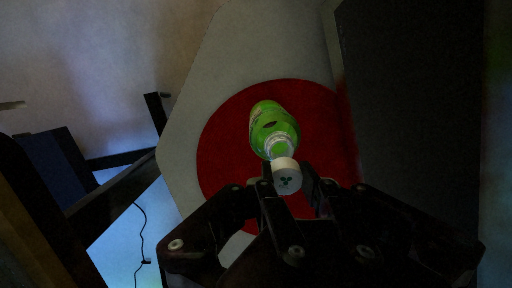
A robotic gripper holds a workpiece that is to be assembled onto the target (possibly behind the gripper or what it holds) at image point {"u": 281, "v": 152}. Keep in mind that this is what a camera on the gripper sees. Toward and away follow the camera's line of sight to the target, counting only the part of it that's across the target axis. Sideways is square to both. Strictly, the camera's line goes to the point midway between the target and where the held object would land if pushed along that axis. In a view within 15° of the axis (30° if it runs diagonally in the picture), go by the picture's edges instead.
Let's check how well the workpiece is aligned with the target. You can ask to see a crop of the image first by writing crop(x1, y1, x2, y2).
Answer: crop(240, 120, 340, 220)
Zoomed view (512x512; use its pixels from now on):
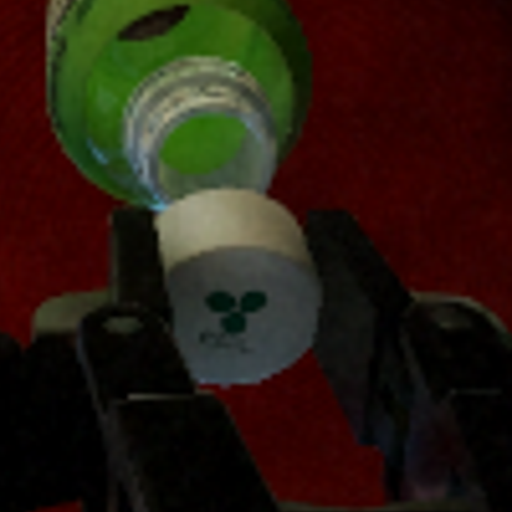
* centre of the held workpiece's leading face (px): [220, 256]
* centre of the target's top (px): [211, 164]
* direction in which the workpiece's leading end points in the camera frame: [-0.02, -0.47, 0.88]
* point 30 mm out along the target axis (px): [237, 228]
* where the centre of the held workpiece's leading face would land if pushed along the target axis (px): [204, 213]
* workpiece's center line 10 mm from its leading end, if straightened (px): [229, 282]
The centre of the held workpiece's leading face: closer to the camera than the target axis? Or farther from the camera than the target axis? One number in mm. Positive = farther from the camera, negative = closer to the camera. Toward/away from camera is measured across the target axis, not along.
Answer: 9.1
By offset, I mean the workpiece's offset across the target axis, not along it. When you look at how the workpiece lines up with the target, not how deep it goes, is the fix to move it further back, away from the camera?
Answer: No
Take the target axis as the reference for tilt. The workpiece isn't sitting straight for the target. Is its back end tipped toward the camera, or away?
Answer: Away
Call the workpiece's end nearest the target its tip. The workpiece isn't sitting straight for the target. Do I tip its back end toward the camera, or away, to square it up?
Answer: Toward
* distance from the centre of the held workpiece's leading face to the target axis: 10.1 mm
